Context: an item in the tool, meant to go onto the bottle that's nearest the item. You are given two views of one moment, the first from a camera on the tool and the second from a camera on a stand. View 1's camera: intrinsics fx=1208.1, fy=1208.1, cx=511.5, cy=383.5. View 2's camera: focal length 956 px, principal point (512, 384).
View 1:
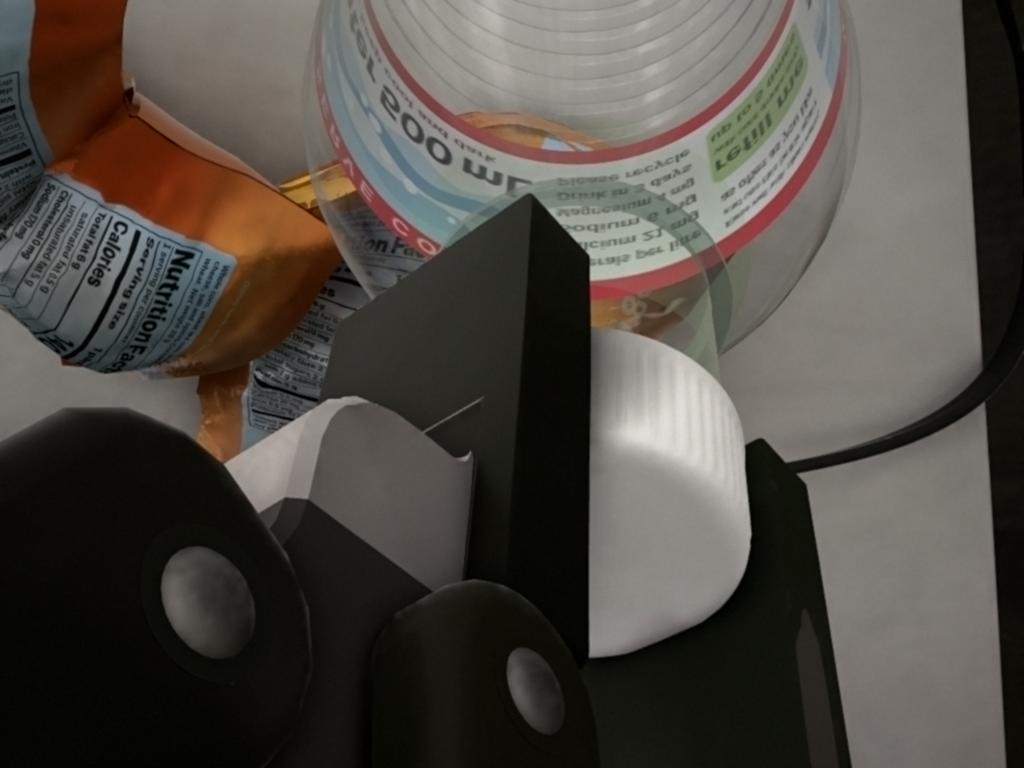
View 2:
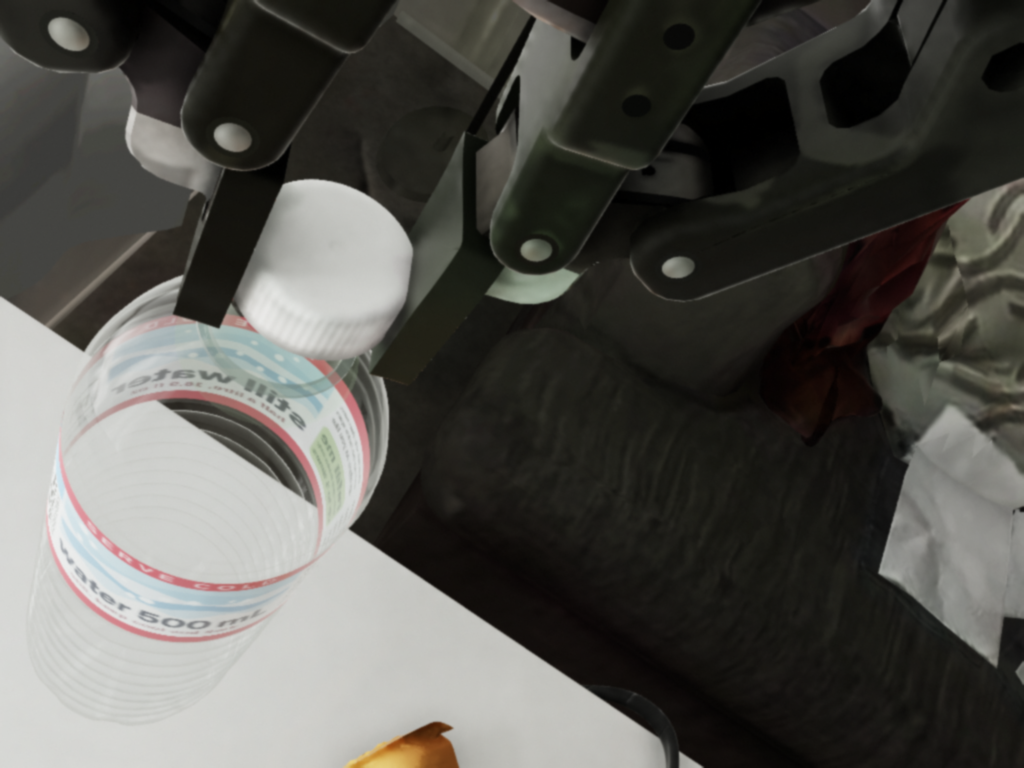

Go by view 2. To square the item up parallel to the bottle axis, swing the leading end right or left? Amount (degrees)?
Right, 1°
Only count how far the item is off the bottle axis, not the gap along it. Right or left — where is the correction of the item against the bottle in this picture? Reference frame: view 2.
Left
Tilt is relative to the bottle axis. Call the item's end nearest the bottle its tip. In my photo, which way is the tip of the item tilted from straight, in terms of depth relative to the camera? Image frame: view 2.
Away from the camera
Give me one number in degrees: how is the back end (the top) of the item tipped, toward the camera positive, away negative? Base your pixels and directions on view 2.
+2°
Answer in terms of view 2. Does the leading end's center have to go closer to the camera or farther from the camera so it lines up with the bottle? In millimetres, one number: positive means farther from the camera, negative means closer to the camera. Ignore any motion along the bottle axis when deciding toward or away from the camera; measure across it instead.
1.4
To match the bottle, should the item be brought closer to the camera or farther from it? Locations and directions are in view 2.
Farther
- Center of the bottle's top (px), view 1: (577, 320)
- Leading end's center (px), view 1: (576, 454)
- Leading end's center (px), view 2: (315, 286)
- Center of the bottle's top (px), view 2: (281, 323)
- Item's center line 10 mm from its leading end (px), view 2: (334, 250)
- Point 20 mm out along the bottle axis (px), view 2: (314, 254)
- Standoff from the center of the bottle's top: 14.7 mm
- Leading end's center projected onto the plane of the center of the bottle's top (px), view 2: (291, 335)
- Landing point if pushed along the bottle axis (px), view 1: (575, 343)
